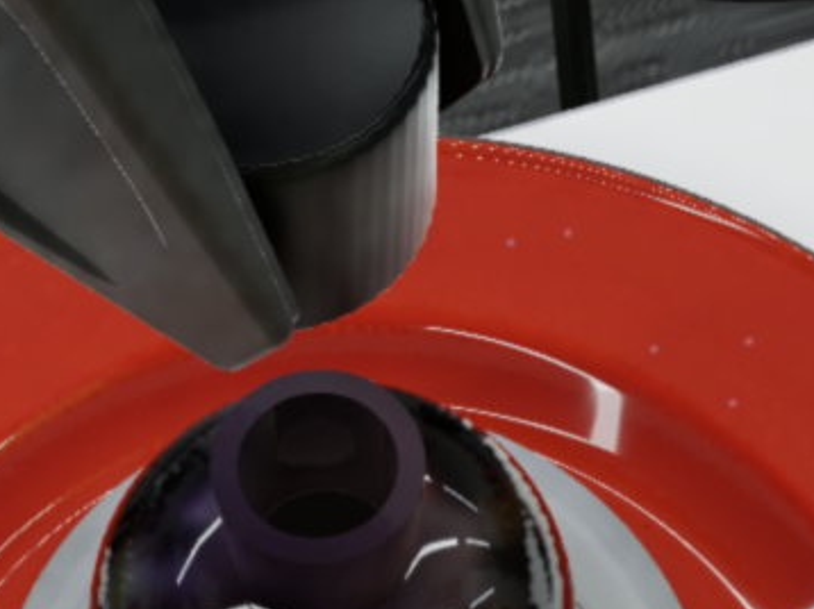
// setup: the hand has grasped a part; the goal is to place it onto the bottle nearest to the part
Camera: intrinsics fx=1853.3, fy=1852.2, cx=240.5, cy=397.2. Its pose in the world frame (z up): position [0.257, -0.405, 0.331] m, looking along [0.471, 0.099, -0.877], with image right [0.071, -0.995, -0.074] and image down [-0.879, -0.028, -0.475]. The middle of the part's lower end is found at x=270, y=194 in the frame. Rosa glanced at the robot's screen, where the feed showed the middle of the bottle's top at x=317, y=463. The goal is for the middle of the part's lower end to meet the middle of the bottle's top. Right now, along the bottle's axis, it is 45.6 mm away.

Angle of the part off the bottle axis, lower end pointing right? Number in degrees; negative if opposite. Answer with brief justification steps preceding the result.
Lower end at x=270, y=194
20 mm back along its center line: x=256, y=34
If it were straight, that would be at x=253, y=35
The difference has a component of 3.4 px right
At about 13.93 px/mm, that's 3.4 / 13.93 = 0.2 mm
Its top leans asin(0.2 / 20) = 1° that way, so its lower end points left
=> -1
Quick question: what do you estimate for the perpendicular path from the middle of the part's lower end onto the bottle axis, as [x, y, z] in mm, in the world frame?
[-1.7, -2.2, 0.0]
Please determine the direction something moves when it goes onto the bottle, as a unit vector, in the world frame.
[0.00, 0.00, -1.00]
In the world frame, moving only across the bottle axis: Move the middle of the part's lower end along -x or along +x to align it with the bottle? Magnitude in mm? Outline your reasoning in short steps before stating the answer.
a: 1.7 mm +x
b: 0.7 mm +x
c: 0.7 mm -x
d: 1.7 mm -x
Move right ≈ 1.9 mm, along [0.14, -0.99, 0.00]
Move to the far side ≈ -2.0 mm, along [0.99, 0.14, 0.00]
x: 1.9 × 0.14 + -2.0 × 0.99 = -1.7 mm
=> d
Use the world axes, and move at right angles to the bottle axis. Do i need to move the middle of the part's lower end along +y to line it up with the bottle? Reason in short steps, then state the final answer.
Move right ≈ 1.9 mm, along [0.14, -0.99, 0.00]
Move to the far side ≈ -2.0 mm, along [0.99, 0.14, 0.00]
y: 1.9 × -0.99 + -2.0 × 0.14 = -2.2 mm
=> no
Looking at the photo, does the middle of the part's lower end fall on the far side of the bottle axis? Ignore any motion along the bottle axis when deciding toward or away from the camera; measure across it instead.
yes
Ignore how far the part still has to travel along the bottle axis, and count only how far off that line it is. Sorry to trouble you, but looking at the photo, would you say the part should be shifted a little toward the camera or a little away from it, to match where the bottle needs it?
toward
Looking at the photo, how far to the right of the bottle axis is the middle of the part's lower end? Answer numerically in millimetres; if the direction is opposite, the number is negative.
-1.9
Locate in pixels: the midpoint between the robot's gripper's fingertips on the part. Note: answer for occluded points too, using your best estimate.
x=379, y=203
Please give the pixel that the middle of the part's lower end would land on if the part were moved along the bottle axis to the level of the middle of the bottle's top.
x=296, y=448
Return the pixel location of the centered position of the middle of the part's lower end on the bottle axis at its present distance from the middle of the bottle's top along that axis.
x=295, y=212
